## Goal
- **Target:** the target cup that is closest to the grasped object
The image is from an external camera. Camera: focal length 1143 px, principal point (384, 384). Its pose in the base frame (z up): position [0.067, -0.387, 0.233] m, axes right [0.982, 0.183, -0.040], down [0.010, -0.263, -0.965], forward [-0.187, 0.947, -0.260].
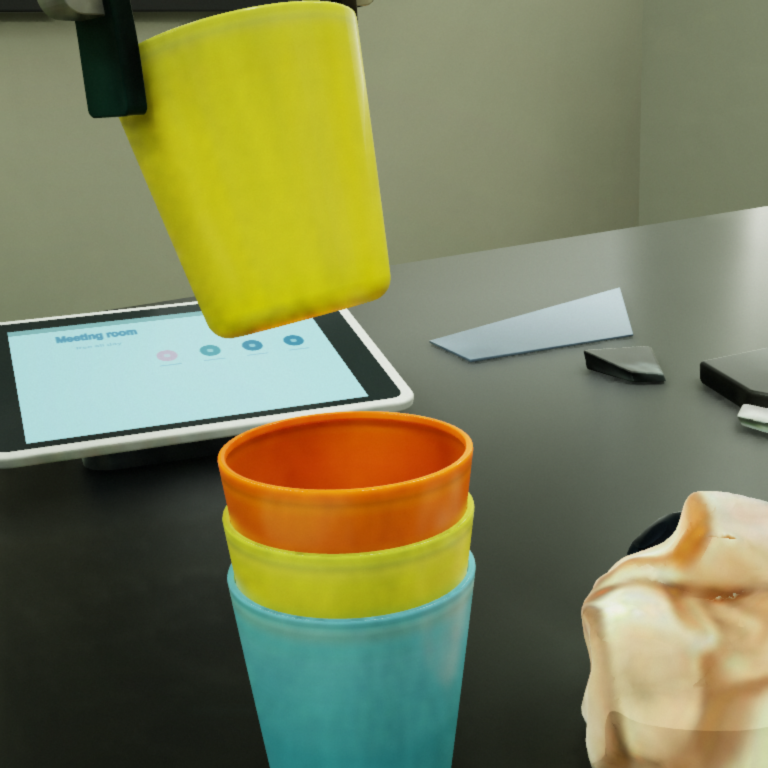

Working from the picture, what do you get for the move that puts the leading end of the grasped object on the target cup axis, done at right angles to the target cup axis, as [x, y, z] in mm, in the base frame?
[12.5, -7.0, 0.0]
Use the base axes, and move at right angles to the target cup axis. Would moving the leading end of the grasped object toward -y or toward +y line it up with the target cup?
-y
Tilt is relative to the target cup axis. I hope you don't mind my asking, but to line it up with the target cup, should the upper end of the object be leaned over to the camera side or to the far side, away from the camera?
Camera side
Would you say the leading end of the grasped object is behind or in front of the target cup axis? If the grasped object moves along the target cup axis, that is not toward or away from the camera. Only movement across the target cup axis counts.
Behind
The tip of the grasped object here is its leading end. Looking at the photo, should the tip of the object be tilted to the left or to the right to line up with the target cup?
To the left.
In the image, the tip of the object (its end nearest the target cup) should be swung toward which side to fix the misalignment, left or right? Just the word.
left
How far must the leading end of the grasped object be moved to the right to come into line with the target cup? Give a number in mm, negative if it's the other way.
+10.4
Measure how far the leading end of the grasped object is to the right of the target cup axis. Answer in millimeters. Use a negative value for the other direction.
-10.4
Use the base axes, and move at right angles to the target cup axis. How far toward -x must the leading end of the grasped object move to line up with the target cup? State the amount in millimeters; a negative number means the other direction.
-12.5
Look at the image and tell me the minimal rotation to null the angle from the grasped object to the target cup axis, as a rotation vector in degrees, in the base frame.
[9, 15, 0]
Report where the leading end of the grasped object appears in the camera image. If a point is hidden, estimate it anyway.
(304, 319)
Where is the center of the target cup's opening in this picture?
(345, 446)
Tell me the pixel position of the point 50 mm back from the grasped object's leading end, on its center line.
(260, 158)
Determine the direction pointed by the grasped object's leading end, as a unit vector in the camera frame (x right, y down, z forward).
[0.26, 0.96, 0.06]
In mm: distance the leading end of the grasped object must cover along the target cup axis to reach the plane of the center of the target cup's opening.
38.3 mm
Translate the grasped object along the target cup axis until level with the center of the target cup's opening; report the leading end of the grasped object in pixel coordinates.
(311, 439)
